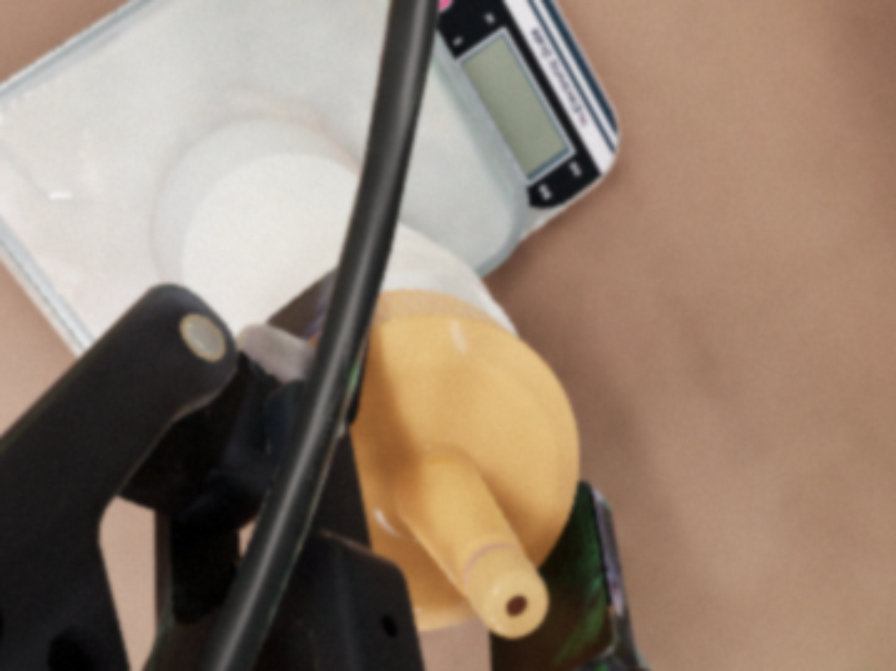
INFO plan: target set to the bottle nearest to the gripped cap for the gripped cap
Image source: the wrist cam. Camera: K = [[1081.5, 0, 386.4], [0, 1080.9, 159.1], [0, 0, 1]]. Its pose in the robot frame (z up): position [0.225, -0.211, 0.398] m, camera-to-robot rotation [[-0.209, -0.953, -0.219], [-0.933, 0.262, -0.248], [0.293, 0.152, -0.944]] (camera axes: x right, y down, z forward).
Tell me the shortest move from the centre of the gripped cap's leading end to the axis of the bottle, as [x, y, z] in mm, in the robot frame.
[2.5, -5.3, 0.0]

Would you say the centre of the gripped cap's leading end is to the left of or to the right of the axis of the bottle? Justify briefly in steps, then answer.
Leading end at [399, 437], bottle at [387, 371]
Gap along the axis ≈ 22.4 mm
Pushed straight on, it lands at [365, 391]
Its miss has a component of 22.9 px to the left
Scale that way ≈ 4.93 px/mm
Offset = 22.9 / 4.93 = 4.6 mm
Final answer: Left

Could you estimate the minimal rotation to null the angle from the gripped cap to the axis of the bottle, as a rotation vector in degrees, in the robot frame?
[3, -4, 0]

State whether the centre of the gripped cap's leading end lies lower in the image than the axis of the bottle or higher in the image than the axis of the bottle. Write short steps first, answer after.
Leading end at [399, 437], bottle at [387, 371]
Gap along the axis ≈ 22.4 mm
Pushed straight on, it lands at [365, 391]
Its miss has a component of 17.8 px toward the bottom of the picture
Scale that way ≈ 4.87 px/mm
Offset = 17.8 / 4.87 = 3.7 mm
Final answer: Lower

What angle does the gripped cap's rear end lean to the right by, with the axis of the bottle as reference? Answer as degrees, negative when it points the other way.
-4

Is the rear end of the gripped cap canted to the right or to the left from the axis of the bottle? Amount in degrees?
4° left

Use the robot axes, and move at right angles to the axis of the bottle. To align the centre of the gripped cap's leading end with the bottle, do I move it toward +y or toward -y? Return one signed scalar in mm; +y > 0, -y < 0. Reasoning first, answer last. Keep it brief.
Move to the right ≈ 4.7 mm, along [-0.22, -0.98, 0.00]
Move toward the bottom of the picture ≈ -3.6 mm, along [-0.98, 0.22, 0.00]
y: 4.7 × -0.98 + -3.6 × 0.22 = -5.4 mm
Final answer: -5.4

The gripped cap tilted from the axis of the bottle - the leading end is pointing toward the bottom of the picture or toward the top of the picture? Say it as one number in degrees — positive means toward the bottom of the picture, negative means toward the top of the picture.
3

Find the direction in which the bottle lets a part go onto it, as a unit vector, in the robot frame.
[0.00, 0.00, -1.00]

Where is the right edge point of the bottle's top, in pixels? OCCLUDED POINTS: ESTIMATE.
[506, 358]

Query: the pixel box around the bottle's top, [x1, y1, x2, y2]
[262, 246, 505, 491]

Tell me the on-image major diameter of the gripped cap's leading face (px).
306

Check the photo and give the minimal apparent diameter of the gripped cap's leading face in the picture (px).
279

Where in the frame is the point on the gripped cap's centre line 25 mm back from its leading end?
[439, 494]

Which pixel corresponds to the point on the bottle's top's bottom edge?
[387, 491]

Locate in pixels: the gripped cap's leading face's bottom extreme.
[401, 580]

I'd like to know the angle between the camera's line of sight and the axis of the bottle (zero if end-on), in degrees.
26

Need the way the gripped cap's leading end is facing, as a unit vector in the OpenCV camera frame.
[-0.23, -0.11, 0.97]

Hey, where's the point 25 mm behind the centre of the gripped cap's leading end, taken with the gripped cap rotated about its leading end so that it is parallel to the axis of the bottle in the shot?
[449, 501]
